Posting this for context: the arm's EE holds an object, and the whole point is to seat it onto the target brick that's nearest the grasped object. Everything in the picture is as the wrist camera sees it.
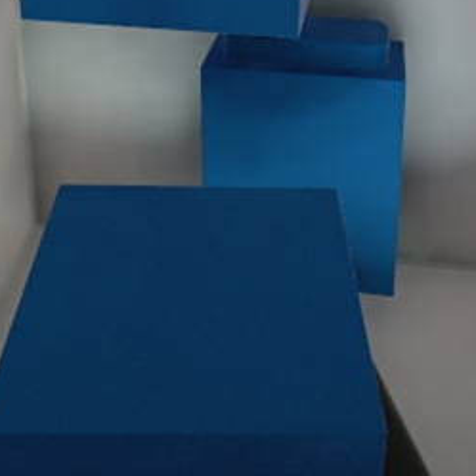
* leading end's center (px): (196, 321)
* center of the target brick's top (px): (298, 184)
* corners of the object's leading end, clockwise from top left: (59, 183), (336, 187), (317, 443), (70, 442)
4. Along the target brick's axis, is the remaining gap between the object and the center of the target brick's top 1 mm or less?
no
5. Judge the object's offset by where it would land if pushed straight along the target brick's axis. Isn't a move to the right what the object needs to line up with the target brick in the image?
Yes
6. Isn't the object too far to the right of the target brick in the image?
No
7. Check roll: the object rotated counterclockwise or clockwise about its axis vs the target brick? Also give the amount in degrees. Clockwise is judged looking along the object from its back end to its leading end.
clockwise, 2°
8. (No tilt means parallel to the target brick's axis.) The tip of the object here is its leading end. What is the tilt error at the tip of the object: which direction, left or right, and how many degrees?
Left, 11°
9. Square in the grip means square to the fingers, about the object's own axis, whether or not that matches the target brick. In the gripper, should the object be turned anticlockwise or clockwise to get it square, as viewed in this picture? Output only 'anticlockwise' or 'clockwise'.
anticlockwise
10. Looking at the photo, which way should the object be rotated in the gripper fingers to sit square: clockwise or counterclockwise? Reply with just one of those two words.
counterclockwise
